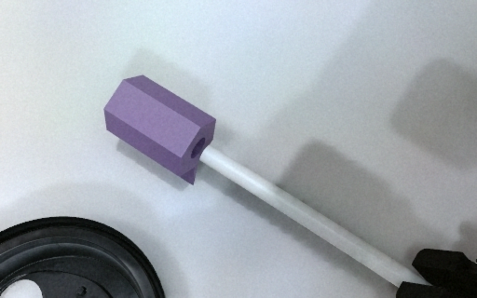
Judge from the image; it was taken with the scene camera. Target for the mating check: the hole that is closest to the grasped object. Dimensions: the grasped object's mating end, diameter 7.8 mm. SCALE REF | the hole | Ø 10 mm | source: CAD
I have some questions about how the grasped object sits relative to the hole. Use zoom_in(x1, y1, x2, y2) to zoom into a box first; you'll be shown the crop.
zoom_in(180, 100, 280, 200)
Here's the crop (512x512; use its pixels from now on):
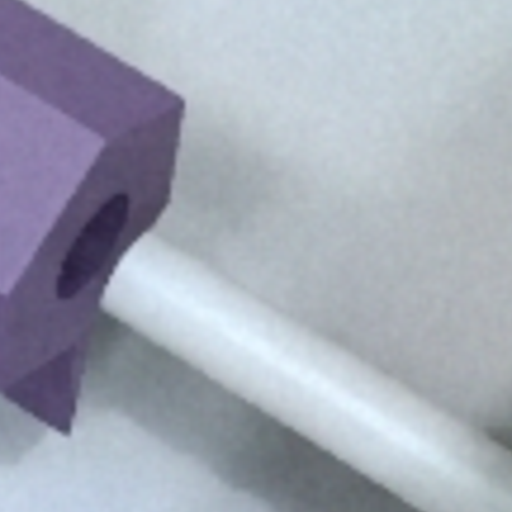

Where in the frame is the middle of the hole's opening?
[93, 246]

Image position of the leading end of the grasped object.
[128, 269]

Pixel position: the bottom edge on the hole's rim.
[59, 299]

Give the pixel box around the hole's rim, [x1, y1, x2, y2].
[56, 192, 129, 299]

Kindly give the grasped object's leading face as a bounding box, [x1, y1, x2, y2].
[100, 229, 155, 309]

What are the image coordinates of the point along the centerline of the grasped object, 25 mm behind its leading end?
[390, 437]

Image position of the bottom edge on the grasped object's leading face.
[102, 309]

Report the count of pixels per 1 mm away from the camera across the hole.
3.6

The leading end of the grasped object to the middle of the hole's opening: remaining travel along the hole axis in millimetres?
3.0 mm

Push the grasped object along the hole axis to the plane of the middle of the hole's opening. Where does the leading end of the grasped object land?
[97, 250]

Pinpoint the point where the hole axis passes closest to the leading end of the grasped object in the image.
[124, 265]

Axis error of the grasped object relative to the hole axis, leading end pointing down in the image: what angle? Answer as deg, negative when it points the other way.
-1

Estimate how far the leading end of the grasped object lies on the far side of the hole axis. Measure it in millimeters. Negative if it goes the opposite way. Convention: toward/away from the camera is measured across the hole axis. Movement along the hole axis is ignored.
1.6

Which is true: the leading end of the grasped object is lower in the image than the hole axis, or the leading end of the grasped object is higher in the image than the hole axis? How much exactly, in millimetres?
lower, 0.1 mm
